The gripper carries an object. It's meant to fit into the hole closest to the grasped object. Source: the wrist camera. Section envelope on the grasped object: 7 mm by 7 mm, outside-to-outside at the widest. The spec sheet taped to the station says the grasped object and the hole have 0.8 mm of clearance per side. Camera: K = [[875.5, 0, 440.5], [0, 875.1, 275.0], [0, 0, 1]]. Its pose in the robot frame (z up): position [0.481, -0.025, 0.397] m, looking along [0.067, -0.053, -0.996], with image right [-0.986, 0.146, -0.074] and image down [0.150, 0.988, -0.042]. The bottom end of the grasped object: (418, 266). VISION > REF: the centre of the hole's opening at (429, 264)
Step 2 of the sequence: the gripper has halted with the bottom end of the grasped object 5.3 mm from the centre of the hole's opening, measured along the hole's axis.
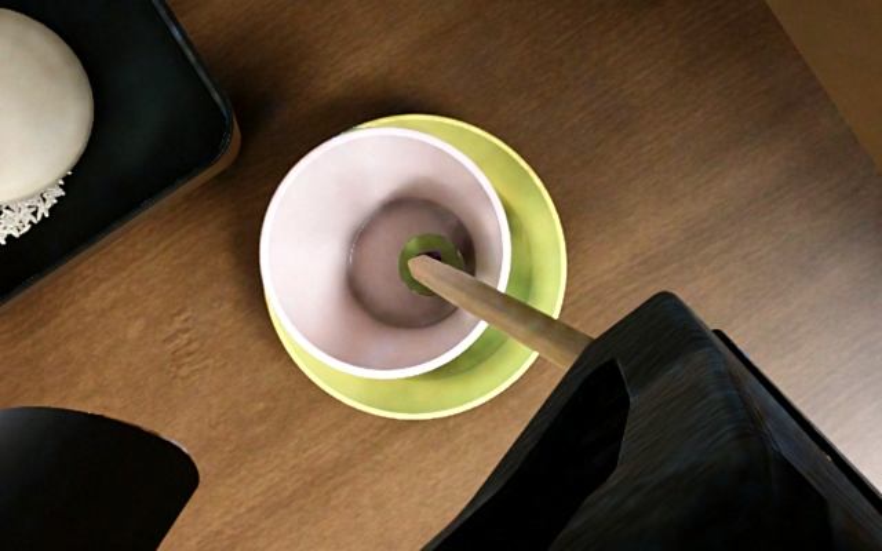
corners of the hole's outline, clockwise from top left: (415, 254), (439, 250), (443, 274), (419, 278)
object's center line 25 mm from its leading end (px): (429, 272)
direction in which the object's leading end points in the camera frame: [-0.17, -0.09, 0.98]
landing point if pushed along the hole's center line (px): (420, 267)
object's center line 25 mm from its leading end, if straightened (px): (411, 262)
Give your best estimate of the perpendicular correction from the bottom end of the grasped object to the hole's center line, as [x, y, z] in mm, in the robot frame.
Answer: [-3.3, -0.5, 0.0]
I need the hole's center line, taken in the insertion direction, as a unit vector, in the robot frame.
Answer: [0.00, 0.00, -1.00]
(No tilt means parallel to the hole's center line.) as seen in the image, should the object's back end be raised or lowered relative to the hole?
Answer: it should be raised.
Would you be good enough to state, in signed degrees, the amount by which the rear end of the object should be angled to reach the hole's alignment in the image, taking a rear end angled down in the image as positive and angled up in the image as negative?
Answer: -7°
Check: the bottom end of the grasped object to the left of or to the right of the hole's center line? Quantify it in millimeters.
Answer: 3.2 mm left
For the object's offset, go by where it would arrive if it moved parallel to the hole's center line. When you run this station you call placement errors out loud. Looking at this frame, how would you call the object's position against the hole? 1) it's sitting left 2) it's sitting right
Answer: 1
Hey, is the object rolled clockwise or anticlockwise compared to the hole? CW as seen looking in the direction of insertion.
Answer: anticlockwise
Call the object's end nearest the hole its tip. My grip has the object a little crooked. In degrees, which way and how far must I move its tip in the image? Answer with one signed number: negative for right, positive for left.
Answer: -14°
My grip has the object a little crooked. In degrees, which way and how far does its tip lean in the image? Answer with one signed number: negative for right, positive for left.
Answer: 14°
